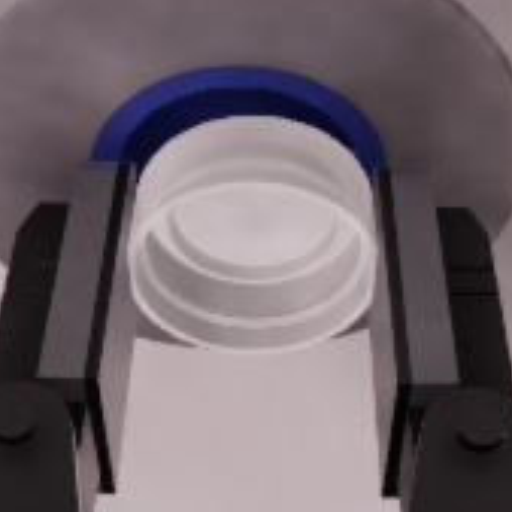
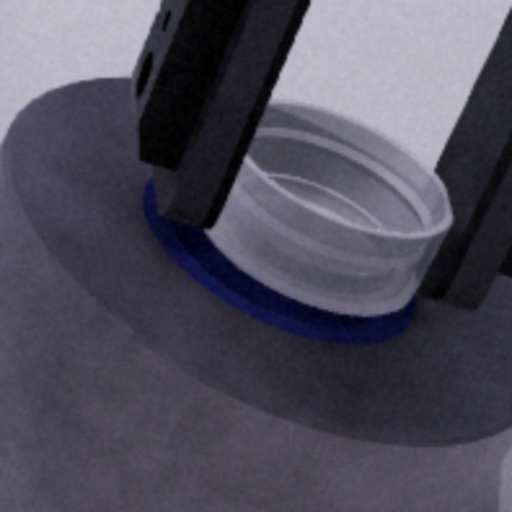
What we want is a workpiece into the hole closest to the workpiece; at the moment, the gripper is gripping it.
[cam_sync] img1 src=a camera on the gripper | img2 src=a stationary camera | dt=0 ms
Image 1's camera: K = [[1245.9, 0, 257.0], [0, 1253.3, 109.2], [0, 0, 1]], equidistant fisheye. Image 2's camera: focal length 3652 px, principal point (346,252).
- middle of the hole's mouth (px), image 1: (237,178)
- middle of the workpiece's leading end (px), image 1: (254,202)
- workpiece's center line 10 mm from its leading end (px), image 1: (253,257)
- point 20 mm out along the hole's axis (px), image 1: (237,296)
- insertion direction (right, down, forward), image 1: [-0.01, -0.68, 0.73]
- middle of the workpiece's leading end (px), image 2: (304,248)
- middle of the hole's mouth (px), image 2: (280,249)
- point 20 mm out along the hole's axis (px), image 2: (342,128)
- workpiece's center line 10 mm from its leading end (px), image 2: (333,186)
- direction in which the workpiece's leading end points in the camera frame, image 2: [-0.39, 0.82, 0.43]
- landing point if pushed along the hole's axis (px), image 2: (296,263)
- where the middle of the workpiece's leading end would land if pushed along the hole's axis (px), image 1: (254,189)
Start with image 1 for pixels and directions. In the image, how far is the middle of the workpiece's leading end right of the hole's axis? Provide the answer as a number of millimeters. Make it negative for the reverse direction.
2.2
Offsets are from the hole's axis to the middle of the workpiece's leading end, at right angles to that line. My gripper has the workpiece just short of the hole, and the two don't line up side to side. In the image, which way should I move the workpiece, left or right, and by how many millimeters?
Left, 2.2 mm
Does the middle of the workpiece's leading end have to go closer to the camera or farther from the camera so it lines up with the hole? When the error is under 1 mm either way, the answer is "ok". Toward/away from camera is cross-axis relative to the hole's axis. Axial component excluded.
closer
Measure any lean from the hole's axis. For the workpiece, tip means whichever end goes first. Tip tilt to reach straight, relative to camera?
2.6° toward the camera.
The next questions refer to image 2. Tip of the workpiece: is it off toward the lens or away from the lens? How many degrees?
Toward the lens, 2.2°
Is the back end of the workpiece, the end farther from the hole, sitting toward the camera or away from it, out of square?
Away from it
